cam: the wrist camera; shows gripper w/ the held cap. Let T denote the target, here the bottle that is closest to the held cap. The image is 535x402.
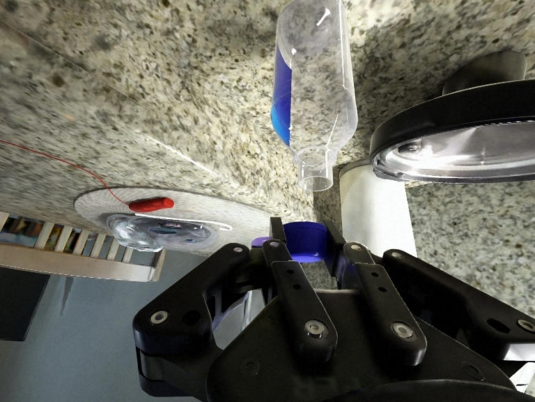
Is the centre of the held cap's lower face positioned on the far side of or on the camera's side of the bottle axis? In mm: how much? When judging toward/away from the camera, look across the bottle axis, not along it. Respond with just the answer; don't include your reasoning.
7.1 mm to the camera's side

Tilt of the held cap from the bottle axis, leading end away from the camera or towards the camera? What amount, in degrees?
1 degree towards

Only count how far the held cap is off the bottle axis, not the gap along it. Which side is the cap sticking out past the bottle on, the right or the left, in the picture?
left

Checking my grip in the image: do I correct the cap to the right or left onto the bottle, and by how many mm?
Right, 8.9 mm

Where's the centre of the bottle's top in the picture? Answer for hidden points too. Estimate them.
(315,183)

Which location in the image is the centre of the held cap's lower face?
(302,228)

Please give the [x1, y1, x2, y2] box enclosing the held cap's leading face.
[279, 221, 325, 234]

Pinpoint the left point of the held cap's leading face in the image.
(279,228)

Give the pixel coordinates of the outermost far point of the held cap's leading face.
(302,234)

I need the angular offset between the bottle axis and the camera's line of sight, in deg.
63

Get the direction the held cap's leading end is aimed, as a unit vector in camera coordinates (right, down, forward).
[0.03, -0.92, 0.38]

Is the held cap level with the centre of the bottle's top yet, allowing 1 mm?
No

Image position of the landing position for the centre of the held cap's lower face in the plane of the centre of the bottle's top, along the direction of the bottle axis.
(302,179)

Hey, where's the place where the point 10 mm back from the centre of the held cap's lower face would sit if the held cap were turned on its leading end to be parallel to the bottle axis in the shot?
(302,243)
